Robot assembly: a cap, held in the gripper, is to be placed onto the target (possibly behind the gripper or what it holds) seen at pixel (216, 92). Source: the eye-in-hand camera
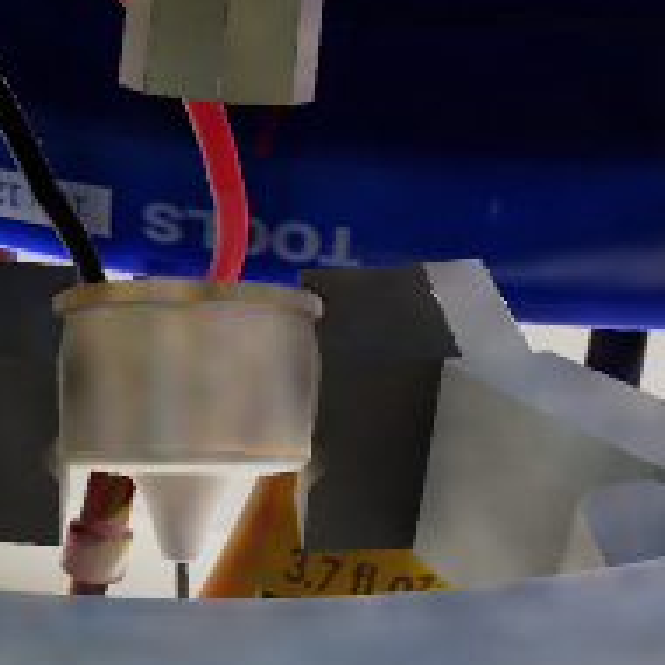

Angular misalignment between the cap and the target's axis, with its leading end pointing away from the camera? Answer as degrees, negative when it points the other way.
28
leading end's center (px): x=188, y=306
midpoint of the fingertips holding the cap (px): x=186, y=331
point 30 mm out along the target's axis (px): x=172, y=476
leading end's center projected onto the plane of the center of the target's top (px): x=211, y=90
